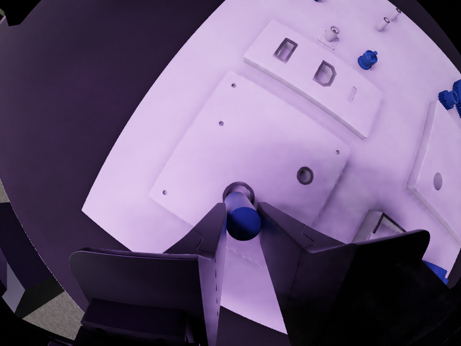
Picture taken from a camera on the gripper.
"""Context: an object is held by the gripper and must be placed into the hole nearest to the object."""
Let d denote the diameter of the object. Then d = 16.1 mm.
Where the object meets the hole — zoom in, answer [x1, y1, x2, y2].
[170, 170, 270, 270]
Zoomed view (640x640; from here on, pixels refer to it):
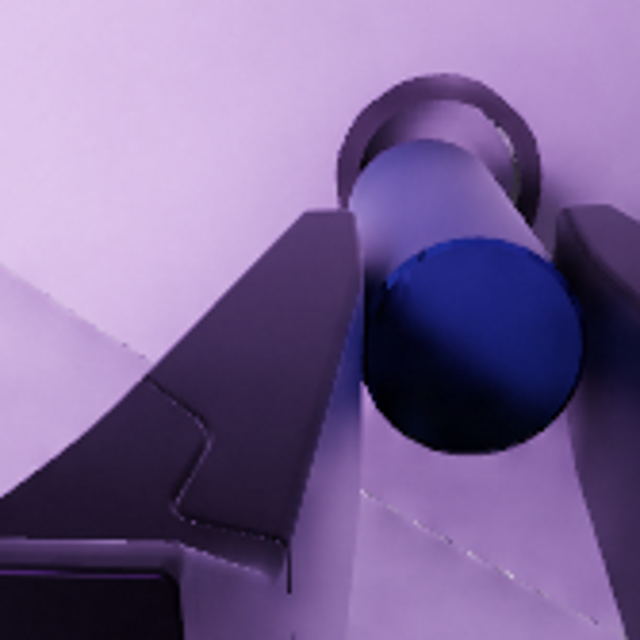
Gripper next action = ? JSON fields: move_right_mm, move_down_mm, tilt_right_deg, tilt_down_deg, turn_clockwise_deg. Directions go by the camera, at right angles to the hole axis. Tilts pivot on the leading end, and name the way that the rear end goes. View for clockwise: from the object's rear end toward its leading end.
{"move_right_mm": 1.6, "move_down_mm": -3.3, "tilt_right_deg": -2, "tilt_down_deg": -5, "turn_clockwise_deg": 0}
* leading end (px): (425,215)
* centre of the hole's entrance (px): (439,181)
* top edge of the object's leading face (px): (425,138)
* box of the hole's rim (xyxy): [358, 100, 519, 262]
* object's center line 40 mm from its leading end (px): (462,315)
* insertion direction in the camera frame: [-0.01, 0.04, 1.00]
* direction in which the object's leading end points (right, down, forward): [-0.05, -0.05, 1.00]
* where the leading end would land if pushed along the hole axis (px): (424,213)
